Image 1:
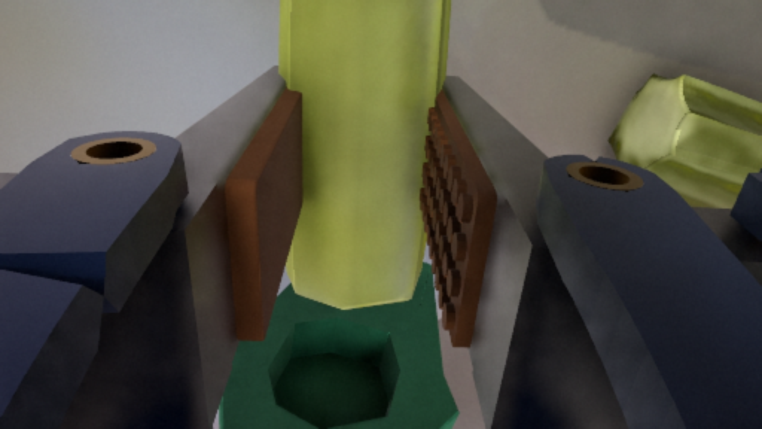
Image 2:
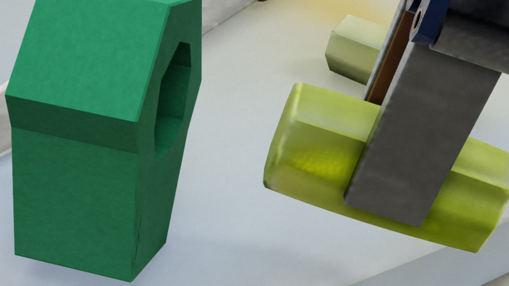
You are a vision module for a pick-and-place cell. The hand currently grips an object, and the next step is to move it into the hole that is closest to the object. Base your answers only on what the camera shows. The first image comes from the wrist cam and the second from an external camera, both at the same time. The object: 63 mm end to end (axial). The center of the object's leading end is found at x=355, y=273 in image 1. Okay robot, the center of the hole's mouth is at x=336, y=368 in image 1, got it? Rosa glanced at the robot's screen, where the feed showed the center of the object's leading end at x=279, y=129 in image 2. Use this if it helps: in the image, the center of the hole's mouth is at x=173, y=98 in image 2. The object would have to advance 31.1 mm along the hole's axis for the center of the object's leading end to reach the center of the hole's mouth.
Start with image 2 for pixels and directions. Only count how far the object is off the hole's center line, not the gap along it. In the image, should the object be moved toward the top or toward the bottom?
Top

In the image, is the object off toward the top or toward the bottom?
Bottom

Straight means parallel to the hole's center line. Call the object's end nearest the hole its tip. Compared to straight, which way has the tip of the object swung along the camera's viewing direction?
Toward the camera

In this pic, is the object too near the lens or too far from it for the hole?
Too far

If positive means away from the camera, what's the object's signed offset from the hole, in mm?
+1 mm

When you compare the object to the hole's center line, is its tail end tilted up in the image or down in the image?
Down

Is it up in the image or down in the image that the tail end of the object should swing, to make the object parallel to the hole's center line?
Up

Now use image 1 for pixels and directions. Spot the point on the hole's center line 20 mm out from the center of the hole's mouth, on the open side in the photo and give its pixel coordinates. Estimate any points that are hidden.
x=348, y=316

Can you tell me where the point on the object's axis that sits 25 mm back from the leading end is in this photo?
x=361, y=166

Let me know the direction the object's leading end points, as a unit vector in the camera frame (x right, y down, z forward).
[-0.07, 0.90, 0.42]

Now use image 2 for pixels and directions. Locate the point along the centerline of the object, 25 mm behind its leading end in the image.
x=363, y=158

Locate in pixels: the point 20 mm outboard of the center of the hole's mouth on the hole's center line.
x=242, y=112

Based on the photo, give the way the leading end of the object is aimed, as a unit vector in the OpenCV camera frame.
[-0.94, -0.33, -0.06]

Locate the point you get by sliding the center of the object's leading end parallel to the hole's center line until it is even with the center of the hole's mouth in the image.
x=173, y=106

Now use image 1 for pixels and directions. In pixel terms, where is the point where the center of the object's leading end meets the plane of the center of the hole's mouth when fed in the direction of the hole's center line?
x=336, y=359

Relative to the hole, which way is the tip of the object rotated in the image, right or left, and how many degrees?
Right, 7.8 degrees

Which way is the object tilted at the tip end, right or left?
Right
